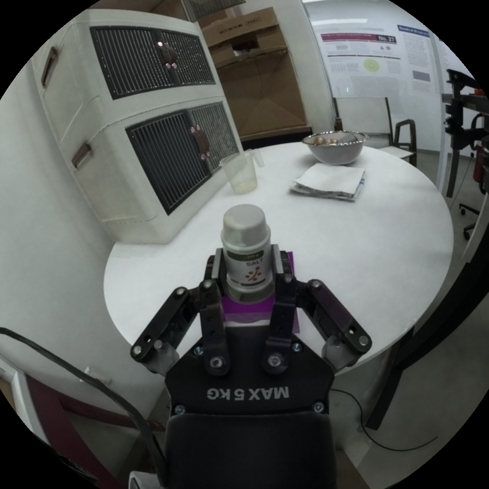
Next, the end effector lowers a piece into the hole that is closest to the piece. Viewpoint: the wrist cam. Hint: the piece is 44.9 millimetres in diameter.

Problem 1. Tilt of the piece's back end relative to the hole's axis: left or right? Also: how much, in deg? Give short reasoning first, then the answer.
Leading end at (249, 273)
50 mm back along its center line: (245, 232)
If it were straight, that would be at (232, 231)
The difference has a component of 11.5 px right
At about 1.31 px/mm, that's 11.5 / 1.31 = 8.8 mm
Its back end leans asin(8.8 / 50) = 10° that way, so its leading end points left
=> Right, 10°

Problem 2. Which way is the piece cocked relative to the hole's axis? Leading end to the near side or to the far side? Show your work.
If it were straight, the piece would be seen about 44° from end-on
It's seen about 38° from end-on
Its back end leans 44 - 38 = 6° to the near side, so its leading end points to the far side
=> Far side

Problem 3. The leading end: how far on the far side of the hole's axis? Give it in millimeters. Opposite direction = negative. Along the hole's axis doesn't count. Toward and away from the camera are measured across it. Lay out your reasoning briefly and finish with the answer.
Leading end at (249, 273), hole at (252, 280)
Gap along the axis ≈ 9.7 mm
Pushed straight in, it lands at (252, 280)
Its miss has a component of 0.2 px to the far side
Scale that way ≈ 0.76 px/mm
Offset = 0.2 / 0.76 = 0.3 mm
=> +0.3

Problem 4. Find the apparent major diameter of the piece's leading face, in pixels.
48 px

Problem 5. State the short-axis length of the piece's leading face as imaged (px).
37 px

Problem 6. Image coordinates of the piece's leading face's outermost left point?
(226, 280)

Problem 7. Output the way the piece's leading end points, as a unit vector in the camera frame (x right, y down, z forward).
[0.08, 0.73, 0.68]

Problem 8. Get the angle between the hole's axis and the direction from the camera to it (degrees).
42°
